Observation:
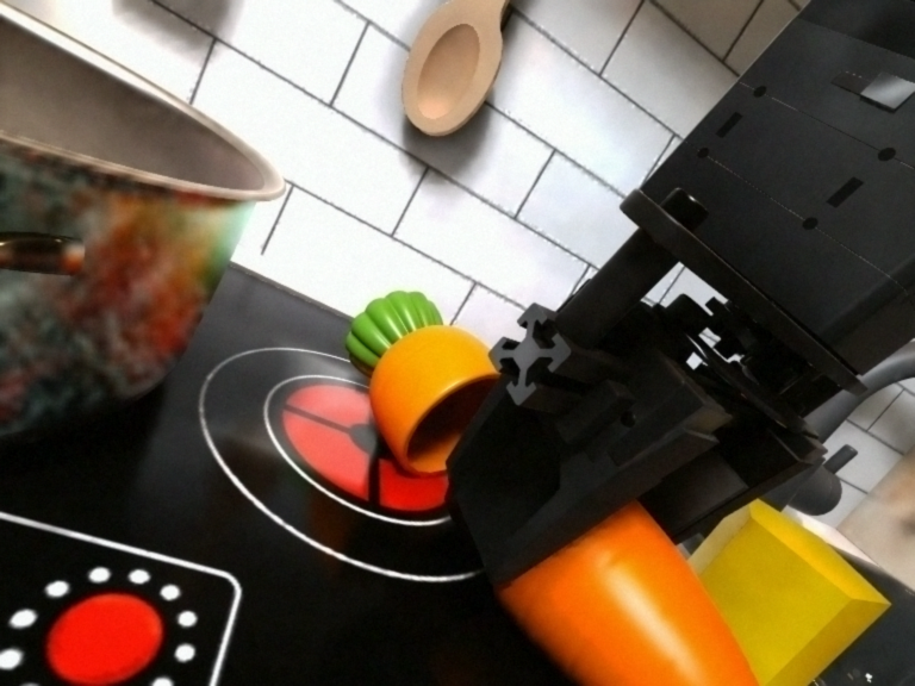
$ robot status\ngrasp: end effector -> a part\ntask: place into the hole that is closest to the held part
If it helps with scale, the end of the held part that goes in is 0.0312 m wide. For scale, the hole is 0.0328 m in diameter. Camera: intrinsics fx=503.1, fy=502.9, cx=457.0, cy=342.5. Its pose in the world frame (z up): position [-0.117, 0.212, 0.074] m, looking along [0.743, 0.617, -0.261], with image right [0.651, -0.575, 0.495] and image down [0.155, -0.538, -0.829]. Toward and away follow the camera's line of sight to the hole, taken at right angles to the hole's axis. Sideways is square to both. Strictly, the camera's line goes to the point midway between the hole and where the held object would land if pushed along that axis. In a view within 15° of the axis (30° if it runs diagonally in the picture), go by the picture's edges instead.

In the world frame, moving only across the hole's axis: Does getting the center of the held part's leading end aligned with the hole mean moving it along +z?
Yes
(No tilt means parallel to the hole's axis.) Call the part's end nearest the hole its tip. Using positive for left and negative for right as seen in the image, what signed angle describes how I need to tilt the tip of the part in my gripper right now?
-4°
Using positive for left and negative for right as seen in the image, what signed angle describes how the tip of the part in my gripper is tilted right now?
4°
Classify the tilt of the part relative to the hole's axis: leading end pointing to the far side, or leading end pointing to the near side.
Far side
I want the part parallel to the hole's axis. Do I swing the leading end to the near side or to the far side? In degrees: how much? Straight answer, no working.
Near side, 10°
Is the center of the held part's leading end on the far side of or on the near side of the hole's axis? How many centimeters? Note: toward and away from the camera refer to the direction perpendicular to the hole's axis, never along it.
Far side, 0.43 cm
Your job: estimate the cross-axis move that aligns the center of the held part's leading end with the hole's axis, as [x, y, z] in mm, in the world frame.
[-3.9, -0.2, 1.9]
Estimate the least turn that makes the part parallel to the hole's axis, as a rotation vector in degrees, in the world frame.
[8, -1, 7]
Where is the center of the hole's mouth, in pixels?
(464, 426)
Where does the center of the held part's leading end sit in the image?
(499, 472)
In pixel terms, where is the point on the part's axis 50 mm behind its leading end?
(661, 656)
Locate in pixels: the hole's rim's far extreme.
(481, 449)
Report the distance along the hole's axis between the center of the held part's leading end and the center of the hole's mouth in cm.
1.39 cm
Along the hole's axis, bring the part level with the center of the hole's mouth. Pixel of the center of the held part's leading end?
(469, 432)
